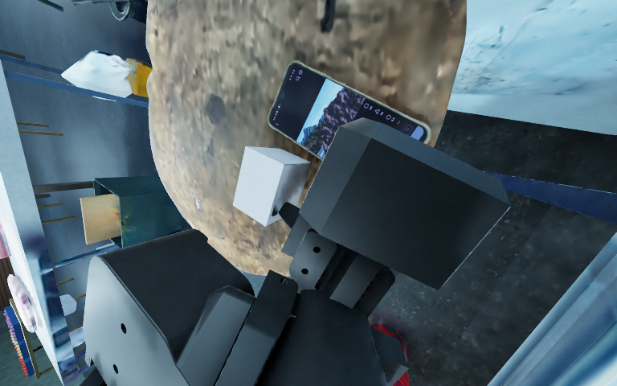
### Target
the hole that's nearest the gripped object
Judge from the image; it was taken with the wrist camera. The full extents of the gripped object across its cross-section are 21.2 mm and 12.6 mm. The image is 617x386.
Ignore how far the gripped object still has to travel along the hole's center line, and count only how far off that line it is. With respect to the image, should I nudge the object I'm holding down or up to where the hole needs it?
down
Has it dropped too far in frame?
No
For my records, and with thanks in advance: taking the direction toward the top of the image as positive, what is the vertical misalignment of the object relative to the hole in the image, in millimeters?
+2.2 mm
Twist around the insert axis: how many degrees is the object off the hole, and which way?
21°, clockwise
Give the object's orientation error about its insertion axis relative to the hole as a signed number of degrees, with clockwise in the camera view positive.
21°
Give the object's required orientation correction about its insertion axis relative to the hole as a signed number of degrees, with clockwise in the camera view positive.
-21°
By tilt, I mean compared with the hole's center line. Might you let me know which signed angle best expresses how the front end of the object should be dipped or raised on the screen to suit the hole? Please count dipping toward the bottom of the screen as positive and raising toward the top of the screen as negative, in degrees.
+8°
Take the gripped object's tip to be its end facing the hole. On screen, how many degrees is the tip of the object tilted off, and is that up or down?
8°, up
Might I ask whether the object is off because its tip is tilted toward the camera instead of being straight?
No
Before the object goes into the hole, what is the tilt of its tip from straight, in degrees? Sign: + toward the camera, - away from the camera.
-8°
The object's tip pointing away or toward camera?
away
